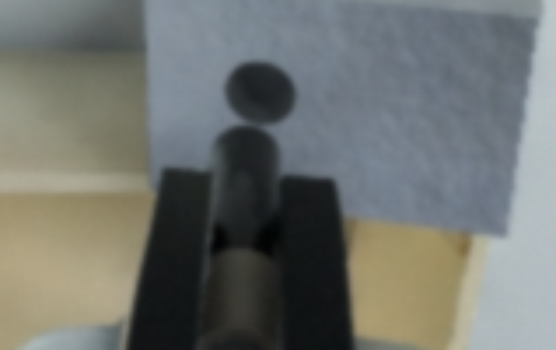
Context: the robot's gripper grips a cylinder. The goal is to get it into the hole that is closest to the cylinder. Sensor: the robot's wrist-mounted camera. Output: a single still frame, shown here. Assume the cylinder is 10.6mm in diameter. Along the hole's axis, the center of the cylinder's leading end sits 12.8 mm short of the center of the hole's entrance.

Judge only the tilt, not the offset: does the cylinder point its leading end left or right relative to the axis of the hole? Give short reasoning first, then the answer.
Leading end at (245, 156)
30 mm back along its center line: (239, 287)
If it were straight, that would be at (195, 291)
The difference has a component of 39.6 px right
At about 8.35 px/mm, that's 39.6 / 8.35 = 4.7 mm
Its rear end leans asin(4.7 / 30) = 9° that way, so its leading end points left
Answer: left

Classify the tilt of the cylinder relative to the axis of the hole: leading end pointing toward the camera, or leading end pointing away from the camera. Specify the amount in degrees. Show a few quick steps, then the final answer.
If it were straight, the cylinder would be seen about 35° from end-on
It's seen about 31° from end-on
Its rear end leans 35 - 31 = 4° toward the camera, so its leading end points away from the camera
Answer: away, 4°

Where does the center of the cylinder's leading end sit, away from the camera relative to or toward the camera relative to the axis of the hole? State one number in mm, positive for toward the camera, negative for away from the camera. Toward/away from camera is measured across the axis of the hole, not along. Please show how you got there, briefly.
Leading end at (245, 156), hole at (260, 93)
Gap along the axis ≈ 12.8 mm
Pushed straight in, it lands at (261, 111)
Its miss has a component of 16.4 px away from the camera
Scale that way ≈ 5.45 px/mm
Offset = 16.4 / 5.45 = 3.0 mm
Answer: -3.0

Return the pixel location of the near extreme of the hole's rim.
(271, 64)

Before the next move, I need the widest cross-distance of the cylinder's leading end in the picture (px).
73 px

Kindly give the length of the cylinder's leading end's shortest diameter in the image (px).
63 px

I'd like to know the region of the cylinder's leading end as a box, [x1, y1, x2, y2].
[209, 124, 281, 187]

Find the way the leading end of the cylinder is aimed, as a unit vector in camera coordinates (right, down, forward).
[0.02, -0.39, 0.92]
